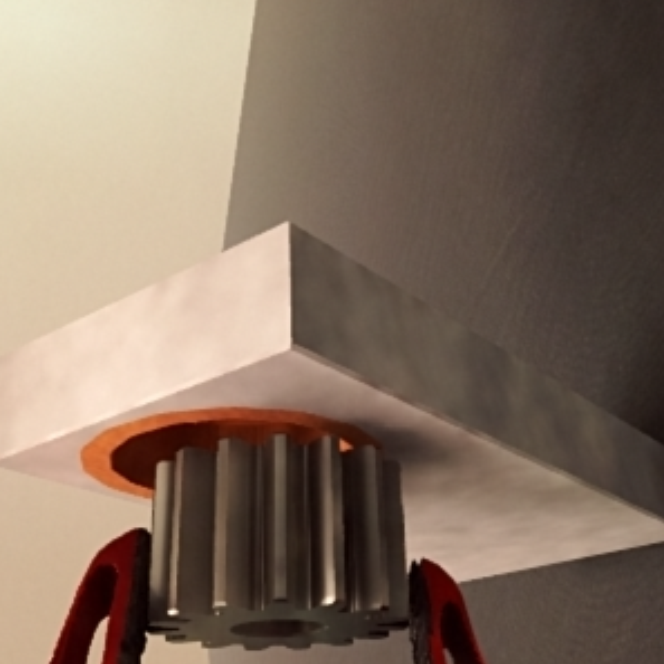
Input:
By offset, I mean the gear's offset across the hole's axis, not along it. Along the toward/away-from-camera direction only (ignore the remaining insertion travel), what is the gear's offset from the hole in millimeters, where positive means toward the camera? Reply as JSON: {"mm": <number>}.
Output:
{"mm": 6.1}
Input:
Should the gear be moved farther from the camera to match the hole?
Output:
Yes
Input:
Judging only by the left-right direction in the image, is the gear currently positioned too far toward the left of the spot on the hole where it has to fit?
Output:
No
